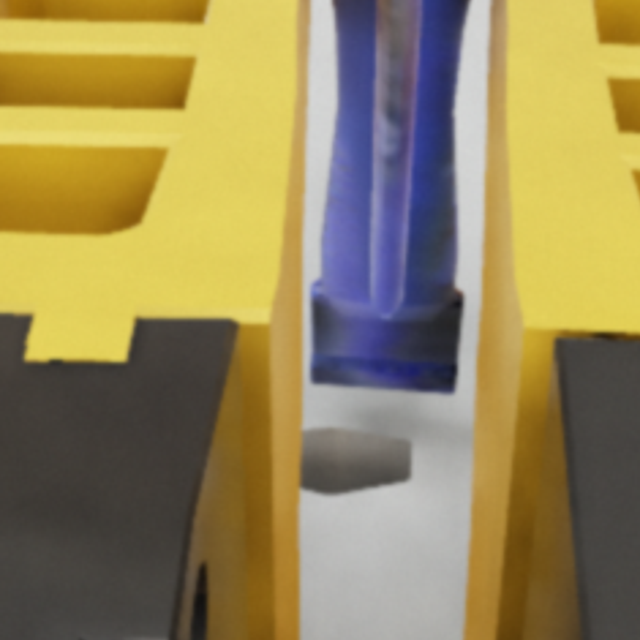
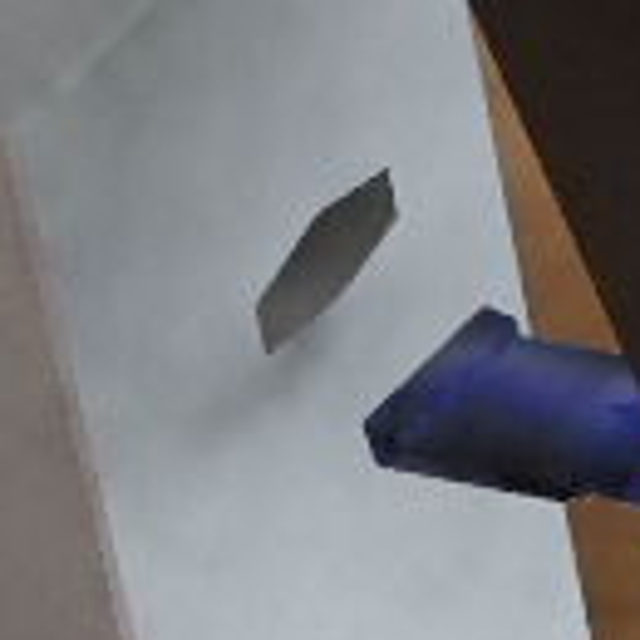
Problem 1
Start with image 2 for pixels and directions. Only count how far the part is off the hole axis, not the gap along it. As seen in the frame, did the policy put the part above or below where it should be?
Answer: Below
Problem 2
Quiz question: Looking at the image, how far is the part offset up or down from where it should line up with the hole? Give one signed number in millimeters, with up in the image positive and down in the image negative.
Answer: -4.7 mm
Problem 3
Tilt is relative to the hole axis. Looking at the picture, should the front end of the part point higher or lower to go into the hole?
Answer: higher
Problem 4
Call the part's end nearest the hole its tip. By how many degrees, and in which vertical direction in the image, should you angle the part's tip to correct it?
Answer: 5° up
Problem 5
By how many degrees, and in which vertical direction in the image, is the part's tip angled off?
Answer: 5° down
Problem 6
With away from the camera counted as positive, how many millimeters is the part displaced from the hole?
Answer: -0.7 mm
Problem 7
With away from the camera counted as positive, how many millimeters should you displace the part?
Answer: 0.7 mm
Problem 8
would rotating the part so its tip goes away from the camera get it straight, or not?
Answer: no
